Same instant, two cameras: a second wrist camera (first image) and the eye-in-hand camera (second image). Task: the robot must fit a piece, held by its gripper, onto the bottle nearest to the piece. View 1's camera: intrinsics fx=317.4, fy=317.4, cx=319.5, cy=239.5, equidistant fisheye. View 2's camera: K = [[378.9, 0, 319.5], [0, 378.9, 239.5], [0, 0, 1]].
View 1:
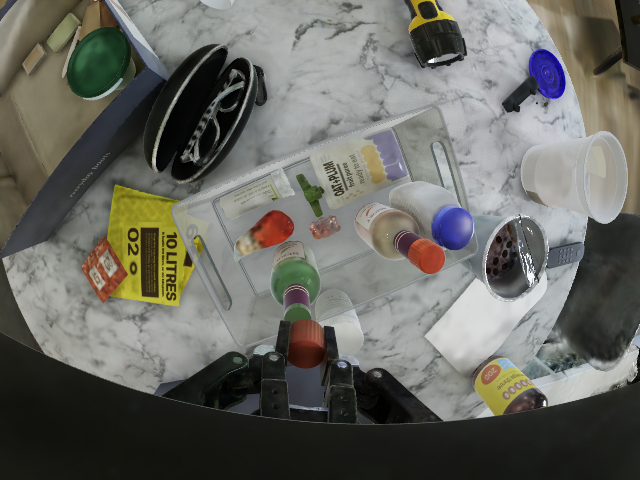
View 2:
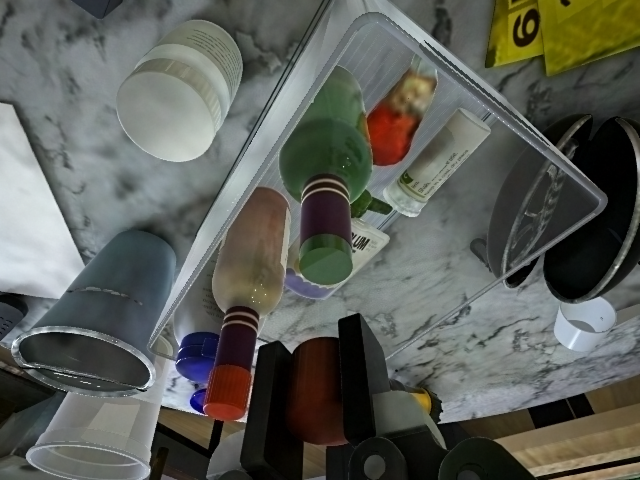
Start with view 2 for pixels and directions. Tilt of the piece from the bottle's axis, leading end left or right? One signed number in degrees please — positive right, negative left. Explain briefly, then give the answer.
Leading end at (327, 361)
20 mm back along its center line: (326, 419)
If it were straight, that would be at (327, 424)
The difference has a component of 0.8 px left
At about 3.52 px/mm, that's 0.8 / 3.52 = 0.2 mm
Its rear end leans asin(0.2 / 20) = 1° that way, so its leading end points right
So: 1
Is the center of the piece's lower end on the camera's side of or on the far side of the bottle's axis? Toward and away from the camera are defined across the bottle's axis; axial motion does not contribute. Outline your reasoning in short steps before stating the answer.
View 2: leading end at (327, 361), bottle at (325, 267)
View 1: leading end at (305, 333), bottle at (297, 319)
Let g be the gap along the axis, d the offset away from view 2's camera, and s the offset to the right in view 2
s ≈ 0.4 mm
In view 2 it looks 30.5 mm out along the axis: 0.72 g + 0.7 d = 30.5
In view 1 it looks 9.9 mm out along the axis: 0.45 g - 0.72 d - 0.53 s = 9.9
Solving: g = 34.8 mm, d = 7.7 mm
So: far side
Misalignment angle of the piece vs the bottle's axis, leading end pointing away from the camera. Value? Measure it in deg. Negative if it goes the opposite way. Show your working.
Leading end at (327, 361)
20 mm back along its center line: (326, 419)
If it were straight, that would be at (327, 424)
The difference has a component of 4.2 px towards the camera
At about 1.51 px/mm, that's 4.2 / 1.51 = 2.8 mm
Its rear end leans asin(2.8 / 20) = 8° that way, so its leading end points away from the camera
So: 8
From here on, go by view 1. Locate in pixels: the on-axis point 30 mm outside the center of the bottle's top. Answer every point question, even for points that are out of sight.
(299, 339)
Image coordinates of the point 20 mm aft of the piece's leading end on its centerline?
(305, 353)
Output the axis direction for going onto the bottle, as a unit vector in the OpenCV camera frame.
[-0.10, -0.22, 0.97]
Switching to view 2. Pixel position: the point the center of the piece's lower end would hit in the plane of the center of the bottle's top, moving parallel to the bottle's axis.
(326, 281)
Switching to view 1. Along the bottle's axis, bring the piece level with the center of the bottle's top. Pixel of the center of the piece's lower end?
(303, 311)
